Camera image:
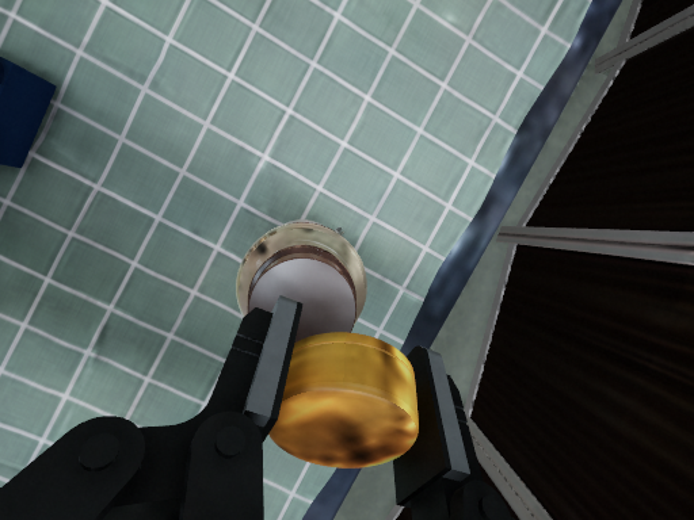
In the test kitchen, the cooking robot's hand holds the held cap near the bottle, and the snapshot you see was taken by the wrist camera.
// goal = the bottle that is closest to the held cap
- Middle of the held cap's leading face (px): (344, 378)
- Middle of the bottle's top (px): (302, 311)
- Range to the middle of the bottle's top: 11.5 cm
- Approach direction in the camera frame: [-0.11, -0.11, 0.99]
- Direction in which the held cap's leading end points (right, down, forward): [0.05, -0.60, 0.80]
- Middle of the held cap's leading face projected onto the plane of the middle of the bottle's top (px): (340, 360)
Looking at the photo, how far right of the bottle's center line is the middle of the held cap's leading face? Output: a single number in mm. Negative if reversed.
9.8
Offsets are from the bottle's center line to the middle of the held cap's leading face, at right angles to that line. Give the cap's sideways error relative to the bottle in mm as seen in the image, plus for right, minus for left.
+9.8 mm
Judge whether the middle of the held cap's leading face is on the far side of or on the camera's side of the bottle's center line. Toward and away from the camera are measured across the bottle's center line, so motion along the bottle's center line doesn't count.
Far side
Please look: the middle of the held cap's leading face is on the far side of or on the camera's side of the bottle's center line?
Far side
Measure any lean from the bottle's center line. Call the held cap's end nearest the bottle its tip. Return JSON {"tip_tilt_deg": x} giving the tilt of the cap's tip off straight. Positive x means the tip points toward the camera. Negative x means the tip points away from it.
{"tip_tilt_deg": 30}
